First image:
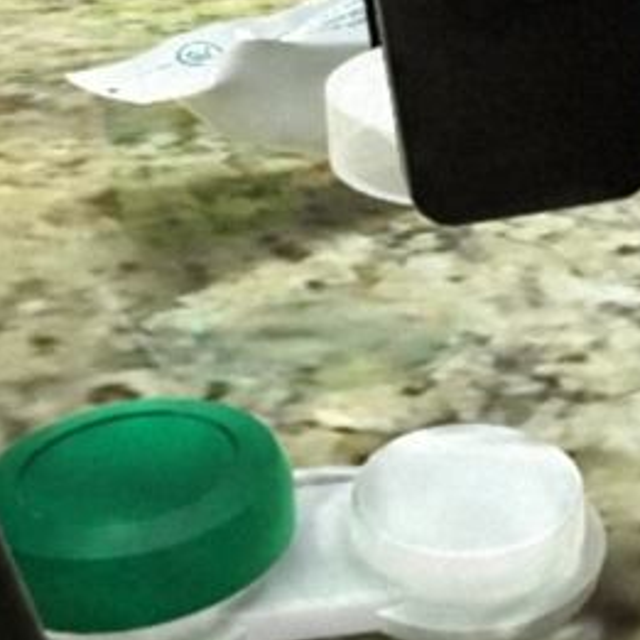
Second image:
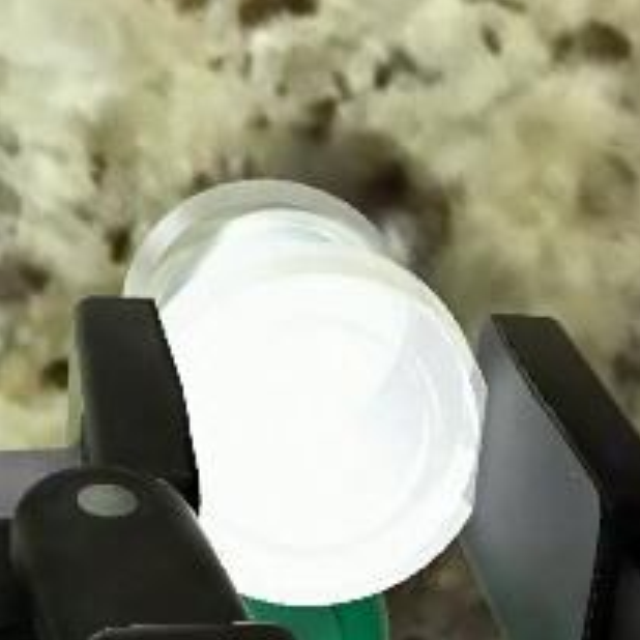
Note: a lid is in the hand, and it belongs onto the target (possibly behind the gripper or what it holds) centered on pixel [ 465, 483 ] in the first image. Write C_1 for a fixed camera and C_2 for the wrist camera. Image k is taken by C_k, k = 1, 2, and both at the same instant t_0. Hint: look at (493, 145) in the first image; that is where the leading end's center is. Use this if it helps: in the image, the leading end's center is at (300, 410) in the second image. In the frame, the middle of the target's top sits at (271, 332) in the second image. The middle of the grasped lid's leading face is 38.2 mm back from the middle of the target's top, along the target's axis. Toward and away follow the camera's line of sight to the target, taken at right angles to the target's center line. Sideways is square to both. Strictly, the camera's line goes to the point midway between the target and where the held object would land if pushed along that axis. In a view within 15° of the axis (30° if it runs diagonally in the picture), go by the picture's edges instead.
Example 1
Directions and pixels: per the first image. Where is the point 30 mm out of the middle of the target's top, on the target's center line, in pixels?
(457, 231)
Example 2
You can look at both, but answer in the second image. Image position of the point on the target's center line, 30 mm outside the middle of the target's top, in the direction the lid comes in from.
(304, 423)
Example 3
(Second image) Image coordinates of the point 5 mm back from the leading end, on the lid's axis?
(309, 432)
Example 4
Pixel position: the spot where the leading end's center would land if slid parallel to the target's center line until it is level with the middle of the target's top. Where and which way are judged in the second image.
(258, 296)
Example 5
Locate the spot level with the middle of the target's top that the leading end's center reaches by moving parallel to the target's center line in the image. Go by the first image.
(498, 471)
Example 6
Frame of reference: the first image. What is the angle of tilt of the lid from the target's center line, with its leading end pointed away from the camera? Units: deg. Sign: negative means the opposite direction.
2.4
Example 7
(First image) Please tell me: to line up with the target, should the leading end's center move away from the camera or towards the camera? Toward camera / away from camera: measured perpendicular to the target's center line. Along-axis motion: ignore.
towards
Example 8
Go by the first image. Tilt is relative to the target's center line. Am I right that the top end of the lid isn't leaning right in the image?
Yes
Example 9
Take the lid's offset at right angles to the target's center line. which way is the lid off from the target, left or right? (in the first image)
right
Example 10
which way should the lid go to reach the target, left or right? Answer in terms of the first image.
left
